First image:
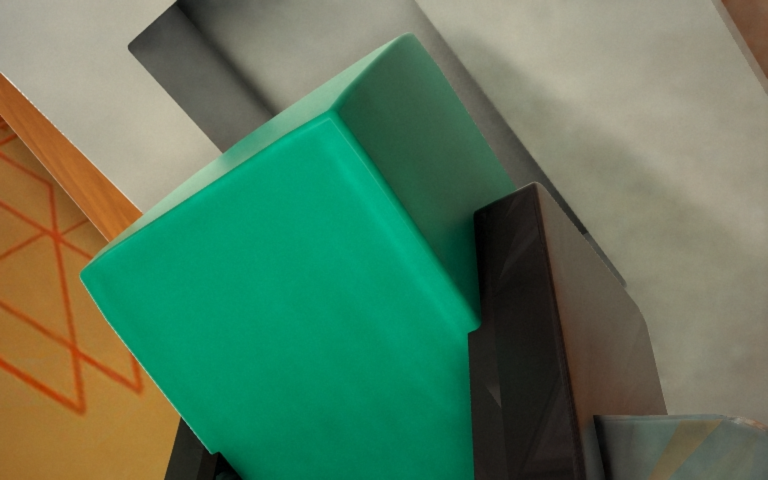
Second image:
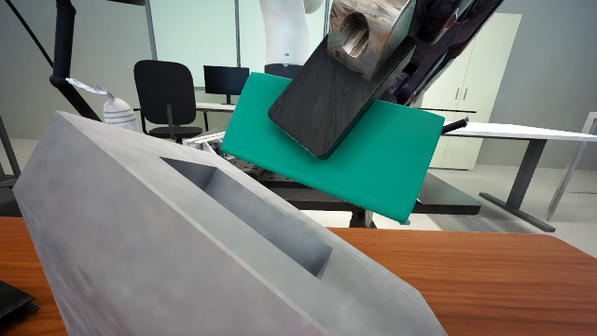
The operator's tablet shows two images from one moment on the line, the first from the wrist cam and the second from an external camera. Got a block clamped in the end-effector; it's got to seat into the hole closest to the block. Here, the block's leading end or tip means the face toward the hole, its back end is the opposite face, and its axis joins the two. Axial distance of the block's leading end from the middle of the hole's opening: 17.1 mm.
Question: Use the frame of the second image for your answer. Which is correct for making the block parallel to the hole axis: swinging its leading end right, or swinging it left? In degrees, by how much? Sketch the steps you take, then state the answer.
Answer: Leading end at (309, 184)
10 mm back along its center line: (319, 157)
If it were straight, that would be at (324, 159)
The difference has a component of 5.1 px left
At about 2.88 px/mm, that's 5.1 / 2.88 = 1.8 mm
Its back end leans asin(1.8 / 10) = 10° that way, so its leading end points right
So: Left, 10°

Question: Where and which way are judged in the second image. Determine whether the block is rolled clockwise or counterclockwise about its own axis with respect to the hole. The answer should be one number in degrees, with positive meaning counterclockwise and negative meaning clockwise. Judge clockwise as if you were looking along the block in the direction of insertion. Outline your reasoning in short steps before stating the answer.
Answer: Across its leading end, its midline runs from (239, 157) to (397, 219)
Matched to the hole, that would run from (238, 156) to (397, 219)
So it's rolled about 2° clockwise
So: -2

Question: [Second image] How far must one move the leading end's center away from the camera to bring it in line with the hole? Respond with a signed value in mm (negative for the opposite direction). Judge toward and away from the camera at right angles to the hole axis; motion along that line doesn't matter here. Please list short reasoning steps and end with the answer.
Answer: The second image: leading end at (309, 184), hole at (252, 206)
The first image: leading end at (454, 318), hole at (386, 172)
Let g be the gap along the axis, d the offset away from the second image's camera, and s the offset to the right in the second image
s ≈ 13.2 mm
In the second image it looks 15.7 mm out along the axis: 0.96 g + 0.28 d - 0.02 s = 15.7
In the first image it looks 14.0 mm out along the axis: 0.49 g - 0.8 d + 0.34 s = 14.0
Solving: g = 17.1 mm, d = -1.4 mm
So: 1.4

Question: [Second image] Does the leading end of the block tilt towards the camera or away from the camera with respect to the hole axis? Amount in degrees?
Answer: Towards, 3°

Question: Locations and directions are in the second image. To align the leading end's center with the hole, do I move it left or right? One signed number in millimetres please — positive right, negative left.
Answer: -13.2
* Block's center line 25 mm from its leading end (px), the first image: (405, 457)
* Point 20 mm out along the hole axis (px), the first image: (362, 262)
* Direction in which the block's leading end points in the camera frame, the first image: [0.24, -0.41, 0.88]
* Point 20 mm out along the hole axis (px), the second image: (281, 158)
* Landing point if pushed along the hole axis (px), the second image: (284, 226)
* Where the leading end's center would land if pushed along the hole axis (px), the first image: (462, 236)

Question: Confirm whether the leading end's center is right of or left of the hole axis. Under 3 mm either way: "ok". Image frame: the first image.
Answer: Right
